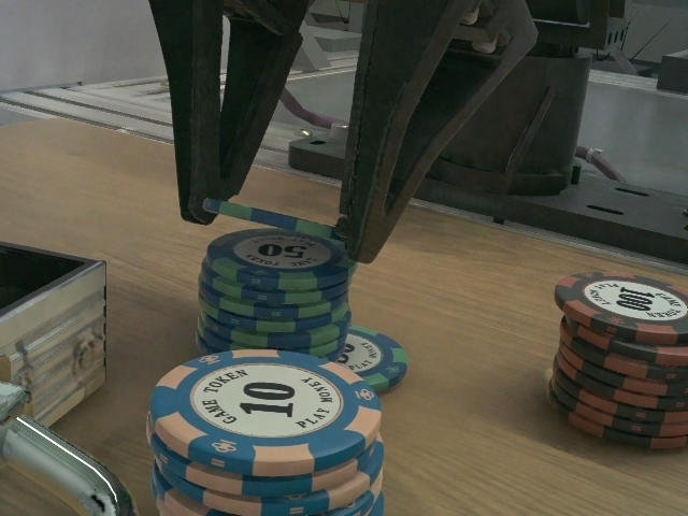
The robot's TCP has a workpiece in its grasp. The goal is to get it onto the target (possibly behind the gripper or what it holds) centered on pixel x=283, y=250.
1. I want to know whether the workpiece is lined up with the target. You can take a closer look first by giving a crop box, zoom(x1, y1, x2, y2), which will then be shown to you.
zoom(140, 120, 400, 380)
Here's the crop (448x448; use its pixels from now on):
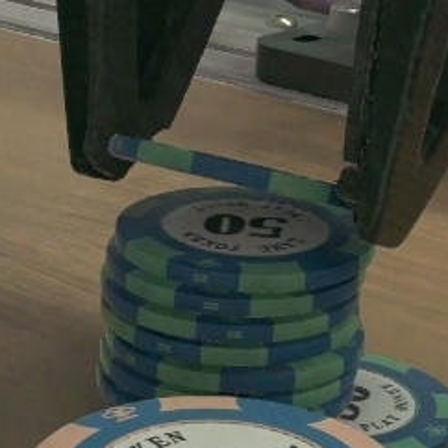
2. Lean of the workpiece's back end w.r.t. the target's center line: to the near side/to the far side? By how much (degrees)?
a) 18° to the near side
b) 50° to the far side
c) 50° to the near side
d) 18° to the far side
d
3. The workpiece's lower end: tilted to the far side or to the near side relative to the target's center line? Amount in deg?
18° to the near side
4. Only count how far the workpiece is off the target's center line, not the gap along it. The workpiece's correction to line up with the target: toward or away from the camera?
Away
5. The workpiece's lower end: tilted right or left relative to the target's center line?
left
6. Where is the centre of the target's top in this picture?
(246, 224)
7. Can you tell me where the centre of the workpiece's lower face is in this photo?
(239, 185)
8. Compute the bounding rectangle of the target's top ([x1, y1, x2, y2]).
[115, 183, 375, 271]
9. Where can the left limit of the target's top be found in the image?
(114, 215)
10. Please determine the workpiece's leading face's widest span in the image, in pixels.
268
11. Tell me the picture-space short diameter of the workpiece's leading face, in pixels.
1
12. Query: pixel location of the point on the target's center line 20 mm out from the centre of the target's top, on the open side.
(255, 96)
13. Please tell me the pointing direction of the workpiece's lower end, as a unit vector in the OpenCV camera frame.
[-0.23, 0.97, 0.01]
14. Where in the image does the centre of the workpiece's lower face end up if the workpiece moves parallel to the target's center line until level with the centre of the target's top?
(236, 231)
